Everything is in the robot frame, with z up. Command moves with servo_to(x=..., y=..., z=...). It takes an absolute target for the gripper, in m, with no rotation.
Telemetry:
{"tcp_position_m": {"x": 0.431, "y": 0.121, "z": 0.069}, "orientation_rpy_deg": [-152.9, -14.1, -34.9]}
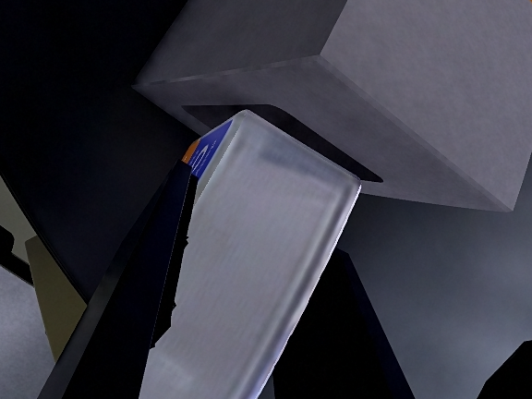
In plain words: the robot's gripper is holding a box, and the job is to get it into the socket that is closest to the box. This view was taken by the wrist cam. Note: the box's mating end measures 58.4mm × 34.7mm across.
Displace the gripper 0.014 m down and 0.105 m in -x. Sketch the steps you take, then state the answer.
Now at {"x": 0.431, "y": 0.121, "z": 0.069}
Move by {"x": -0.105, "y": 0.000, "z": -0.014}
x: 0.431 - 0.105 = 0.326
y: 0.121 + 0.000 = 0.121
z: 0.069 - 0.014 = 0.055
Final answer: servo_to(x=0.326, y=0.121, z=0.055)
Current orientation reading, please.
[-152.9, -14.1, -34.9]
